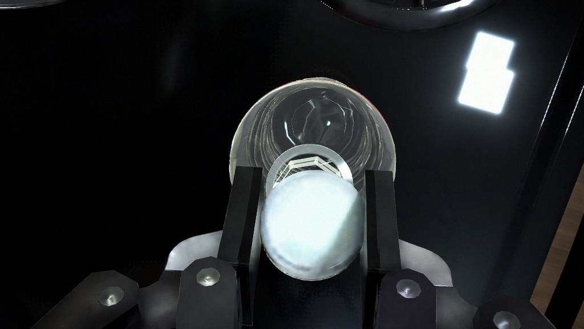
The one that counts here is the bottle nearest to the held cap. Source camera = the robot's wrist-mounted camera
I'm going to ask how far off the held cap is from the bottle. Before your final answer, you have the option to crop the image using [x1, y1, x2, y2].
[200, 130, 370, 300]
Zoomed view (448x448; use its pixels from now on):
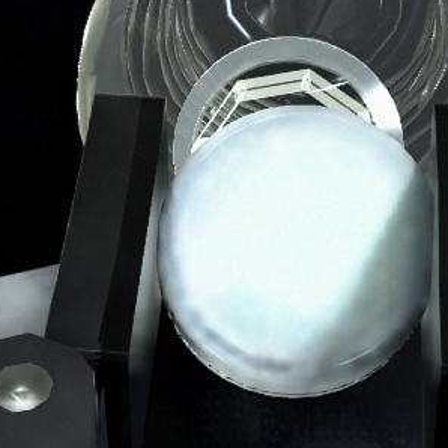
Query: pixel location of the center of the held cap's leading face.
(296, 259)
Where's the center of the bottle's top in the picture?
(286, 173)
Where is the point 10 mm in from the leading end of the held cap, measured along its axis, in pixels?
(296, 240)
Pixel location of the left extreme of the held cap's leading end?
(158, 255)
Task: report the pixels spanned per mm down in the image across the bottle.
8.2
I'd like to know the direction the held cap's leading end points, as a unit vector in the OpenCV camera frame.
[0.03, 0.28, 0.96]
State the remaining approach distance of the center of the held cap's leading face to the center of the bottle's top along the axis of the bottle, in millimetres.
Can't tell exactly when looking along the axis: roughly 10 to 30 mm. A side view would help.
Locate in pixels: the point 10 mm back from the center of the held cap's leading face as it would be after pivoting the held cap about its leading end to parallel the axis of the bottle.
(292, 288)
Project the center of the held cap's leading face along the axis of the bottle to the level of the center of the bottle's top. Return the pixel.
(304, 197)
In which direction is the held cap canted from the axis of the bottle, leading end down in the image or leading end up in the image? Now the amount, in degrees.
26.2° down
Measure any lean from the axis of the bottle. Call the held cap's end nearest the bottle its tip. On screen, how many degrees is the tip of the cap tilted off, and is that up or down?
26.2°, down
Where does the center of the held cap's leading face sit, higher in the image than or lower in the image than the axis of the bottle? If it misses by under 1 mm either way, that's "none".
lower
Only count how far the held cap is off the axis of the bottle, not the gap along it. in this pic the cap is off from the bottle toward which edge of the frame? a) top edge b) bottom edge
b
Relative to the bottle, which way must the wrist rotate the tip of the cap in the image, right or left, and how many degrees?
Right, 1.7 degrees
